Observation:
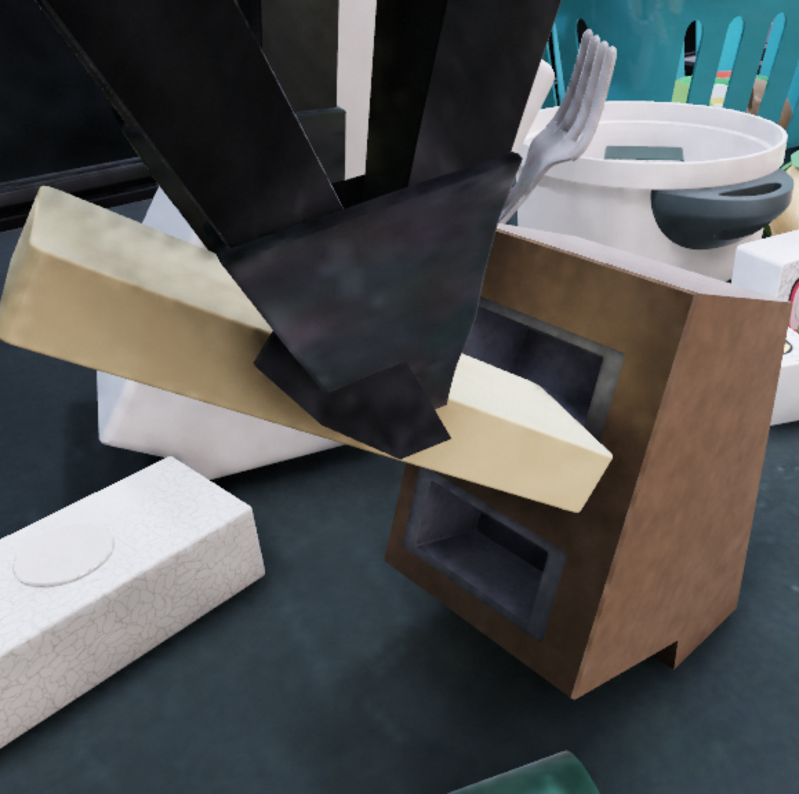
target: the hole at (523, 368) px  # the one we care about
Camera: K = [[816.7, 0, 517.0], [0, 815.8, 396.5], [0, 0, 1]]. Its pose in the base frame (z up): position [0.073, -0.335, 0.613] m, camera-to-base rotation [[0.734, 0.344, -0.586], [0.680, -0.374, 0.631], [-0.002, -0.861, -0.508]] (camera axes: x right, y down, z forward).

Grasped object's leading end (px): [559, 445]
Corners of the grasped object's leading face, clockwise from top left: [538, 384], [617, 459], [583, 515], [510, 434]
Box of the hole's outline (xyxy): [455, 303, 603, 439]
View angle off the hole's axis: 39 deg
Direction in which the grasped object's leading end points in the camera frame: [0.77, 0.30, 0.57]
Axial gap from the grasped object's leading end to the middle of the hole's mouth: 7.8 mm
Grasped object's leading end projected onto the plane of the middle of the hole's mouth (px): [588, 440]

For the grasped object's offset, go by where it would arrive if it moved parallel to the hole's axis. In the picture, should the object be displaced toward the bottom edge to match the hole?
No

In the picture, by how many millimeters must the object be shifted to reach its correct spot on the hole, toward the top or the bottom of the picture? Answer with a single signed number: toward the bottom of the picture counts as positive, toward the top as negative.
-13.1 mm

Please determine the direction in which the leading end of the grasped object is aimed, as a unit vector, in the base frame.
[0.33, 0.77, -0.55]

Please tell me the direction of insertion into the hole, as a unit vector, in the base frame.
[0.00, 0.94, -0.35]

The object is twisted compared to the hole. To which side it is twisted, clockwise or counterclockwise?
Clockwise

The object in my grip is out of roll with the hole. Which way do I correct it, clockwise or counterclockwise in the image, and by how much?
Counterclockwise, by 8°.

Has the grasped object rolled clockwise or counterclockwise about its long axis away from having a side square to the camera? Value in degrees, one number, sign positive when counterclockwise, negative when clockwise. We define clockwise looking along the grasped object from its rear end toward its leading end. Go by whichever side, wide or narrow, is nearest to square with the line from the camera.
-17

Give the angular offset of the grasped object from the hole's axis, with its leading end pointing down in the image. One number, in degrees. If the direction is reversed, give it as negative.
21

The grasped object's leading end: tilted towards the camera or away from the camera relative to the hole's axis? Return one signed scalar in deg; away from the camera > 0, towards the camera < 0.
-12

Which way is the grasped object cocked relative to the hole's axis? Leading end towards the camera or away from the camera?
Towards

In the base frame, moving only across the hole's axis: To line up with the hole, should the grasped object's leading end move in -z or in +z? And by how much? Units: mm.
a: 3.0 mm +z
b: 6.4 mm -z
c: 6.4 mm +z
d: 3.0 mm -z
c

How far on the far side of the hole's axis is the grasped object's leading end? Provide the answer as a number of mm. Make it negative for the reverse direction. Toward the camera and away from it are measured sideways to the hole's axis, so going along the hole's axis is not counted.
-12.0

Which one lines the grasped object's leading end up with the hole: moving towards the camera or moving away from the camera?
Away

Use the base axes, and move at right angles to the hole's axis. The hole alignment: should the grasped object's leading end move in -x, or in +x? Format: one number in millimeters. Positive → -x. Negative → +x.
16.4

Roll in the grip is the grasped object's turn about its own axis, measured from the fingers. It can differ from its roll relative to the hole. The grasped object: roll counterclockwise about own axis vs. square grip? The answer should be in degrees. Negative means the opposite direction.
0
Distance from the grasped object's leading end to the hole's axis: 17.8 mm
